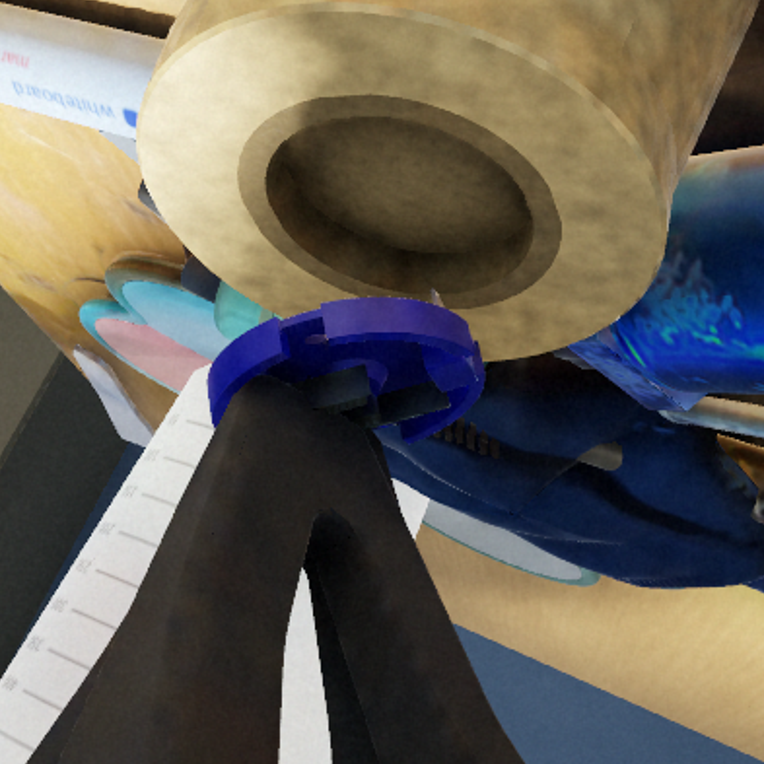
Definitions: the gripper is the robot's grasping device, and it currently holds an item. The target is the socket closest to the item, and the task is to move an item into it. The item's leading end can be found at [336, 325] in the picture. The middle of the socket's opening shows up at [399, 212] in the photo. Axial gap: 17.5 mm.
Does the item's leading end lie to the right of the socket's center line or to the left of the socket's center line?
left

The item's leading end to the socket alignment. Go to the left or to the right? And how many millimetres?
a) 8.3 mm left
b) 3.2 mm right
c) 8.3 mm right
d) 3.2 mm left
b

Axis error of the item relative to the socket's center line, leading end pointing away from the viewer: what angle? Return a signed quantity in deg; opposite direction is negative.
-1

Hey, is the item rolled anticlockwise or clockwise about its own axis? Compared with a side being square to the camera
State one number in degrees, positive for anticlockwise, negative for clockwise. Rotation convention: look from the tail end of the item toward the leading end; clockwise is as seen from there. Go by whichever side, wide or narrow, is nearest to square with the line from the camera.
14

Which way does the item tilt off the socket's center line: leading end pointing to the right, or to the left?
left

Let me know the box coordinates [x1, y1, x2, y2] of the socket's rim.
[265, 116, 533, 294]

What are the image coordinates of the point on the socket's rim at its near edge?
[424, 124]

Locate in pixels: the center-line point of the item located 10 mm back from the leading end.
[352, 413]

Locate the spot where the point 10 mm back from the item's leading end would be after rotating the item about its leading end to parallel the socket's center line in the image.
[313, 408]

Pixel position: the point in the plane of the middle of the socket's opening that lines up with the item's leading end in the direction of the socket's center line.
[373, 194]

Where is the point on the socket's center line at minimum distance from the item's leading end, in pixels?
[364, 342]
